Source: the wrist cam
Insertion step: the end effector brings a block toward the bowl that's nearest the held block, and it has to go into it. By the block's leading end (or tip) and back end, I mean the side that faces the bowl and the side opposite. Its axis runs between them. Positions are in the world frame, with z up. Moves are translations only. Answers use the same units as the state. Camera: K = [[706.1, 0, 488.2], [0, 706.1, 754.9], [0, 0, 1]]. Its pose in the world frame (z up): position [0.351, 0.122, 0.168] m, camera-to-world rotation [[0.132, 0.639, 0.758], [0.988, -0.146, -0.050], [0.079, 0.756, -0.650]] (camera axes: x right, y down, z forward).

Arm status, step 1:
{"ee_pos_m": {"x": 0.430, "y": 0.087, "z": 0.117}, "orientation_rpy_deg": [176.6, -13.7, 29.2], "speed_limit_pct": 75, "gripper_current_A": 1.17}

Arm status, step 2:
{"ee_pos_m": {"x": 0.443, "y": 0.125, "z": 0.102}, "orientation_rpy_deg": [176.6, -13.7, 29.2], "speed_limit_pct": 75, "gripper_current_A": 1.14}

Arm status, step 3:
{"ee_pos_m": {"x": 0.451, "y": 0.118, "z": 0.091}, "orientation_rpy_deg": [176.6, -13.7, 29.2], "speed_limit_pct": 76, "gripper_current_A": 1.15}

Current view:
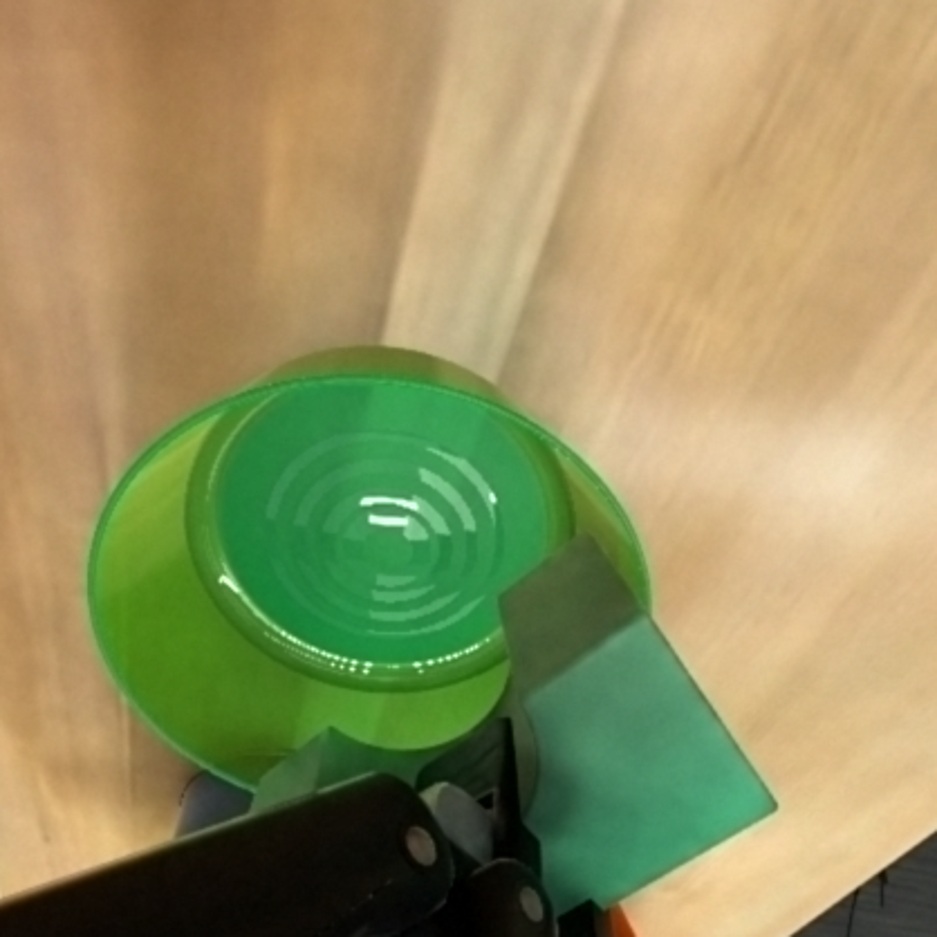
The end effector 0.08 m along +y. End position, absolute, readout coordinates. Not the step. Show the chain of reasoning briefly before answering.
Now at {"x": 0.451, "y": 0.118, "z": 0.091}
Move by {"x": 0.000, "y": 0.080, "z": 0.000}
x: 0.451 + 0.000 = 0.451
y: 0.118 + 0.080 = 0.198
z: 0.091 + 0.000 = 0.091
Final answer: {"x": 0.451, "y": 0.198, "z": 0.091}

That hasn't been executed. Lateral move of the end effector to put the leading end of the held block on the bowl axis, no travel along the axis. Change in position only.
{"x": 0.006, "y": -0.019, "z": 0.000}

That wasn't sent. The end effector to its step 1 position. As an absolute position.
{"x": 0.430, "y": 0.087, "z": 0.117}
